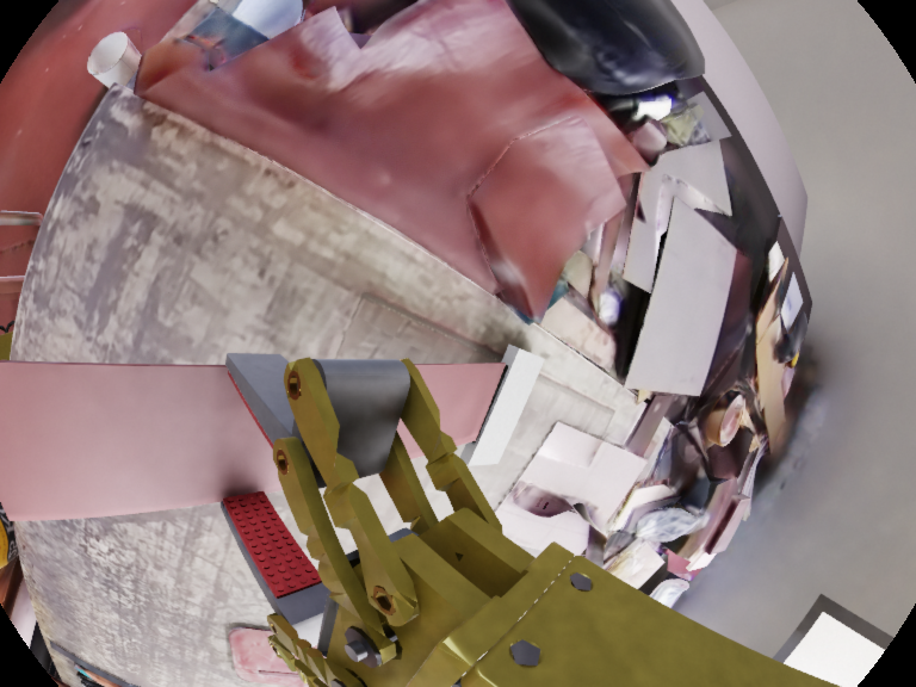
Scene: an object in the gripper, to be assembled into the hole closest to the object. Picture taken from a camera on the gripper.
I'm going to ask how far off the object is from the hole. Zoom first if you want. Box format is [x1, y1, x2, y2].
[60, 150, 510, 600]
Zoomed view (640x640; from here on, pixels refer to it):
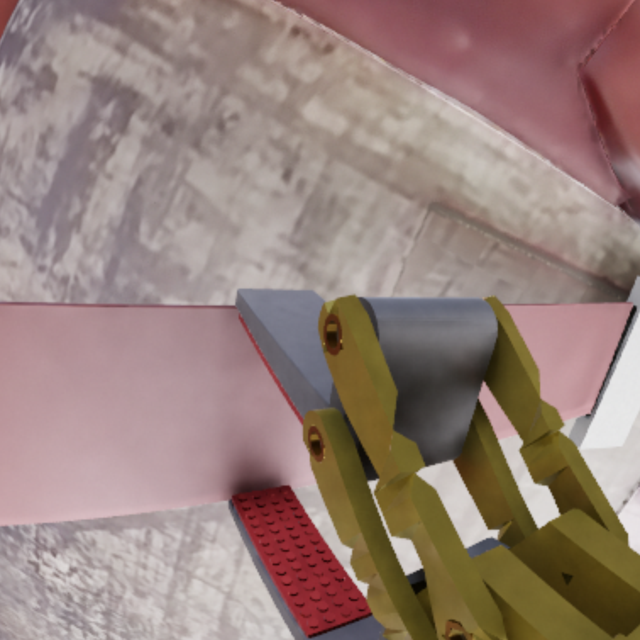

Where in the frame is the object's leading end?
(610, 359)

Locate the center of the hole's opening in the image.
(610, 363)

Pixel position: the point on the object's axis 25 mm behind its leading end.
(584, 364)

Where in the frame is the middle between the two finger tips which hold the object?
(260, 403)

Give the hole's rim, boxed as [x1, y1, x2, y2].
[584, 304, 637, 420]

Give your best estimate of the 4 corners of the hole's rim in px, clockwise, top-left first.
(632, 304), (637, 306), (588, 420), (584, 417)

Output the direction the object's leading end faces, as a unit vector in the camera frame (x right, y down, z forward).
[0.61, 0.03, 0.79]

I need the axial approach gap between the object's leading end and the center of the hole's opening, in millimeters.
8.2

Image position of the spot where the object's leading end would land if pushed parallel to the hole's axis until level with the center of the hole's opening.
(619, 360)

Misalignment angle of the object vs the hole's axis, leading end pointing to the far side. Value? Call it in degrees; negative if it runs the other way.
3

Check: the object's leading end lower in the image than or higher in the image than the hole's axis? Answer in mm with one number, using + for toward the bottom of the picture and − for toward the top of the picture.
-2.1

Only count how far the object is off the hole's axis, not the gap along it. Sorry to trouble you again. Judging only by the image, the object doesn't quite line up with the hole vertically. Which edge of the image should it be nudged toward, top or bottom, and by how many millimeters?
Bottom, 2.1 mm

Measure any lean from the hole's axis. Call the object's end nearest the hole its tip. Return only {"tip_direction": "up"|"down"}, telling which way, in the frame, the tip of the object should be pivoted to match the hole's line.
{"tip_direction": "down"}

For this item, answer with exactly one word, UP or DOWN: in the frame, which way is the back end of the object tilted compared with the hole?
DOWN

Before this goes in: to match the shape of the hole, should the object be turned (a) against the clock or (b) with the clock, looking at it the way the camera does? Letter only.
a

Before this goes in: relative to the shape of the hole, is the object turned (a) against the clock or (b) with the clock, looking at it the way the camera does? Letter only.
b

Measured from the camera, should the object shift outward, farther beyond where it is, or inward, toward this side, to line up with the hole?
Outward
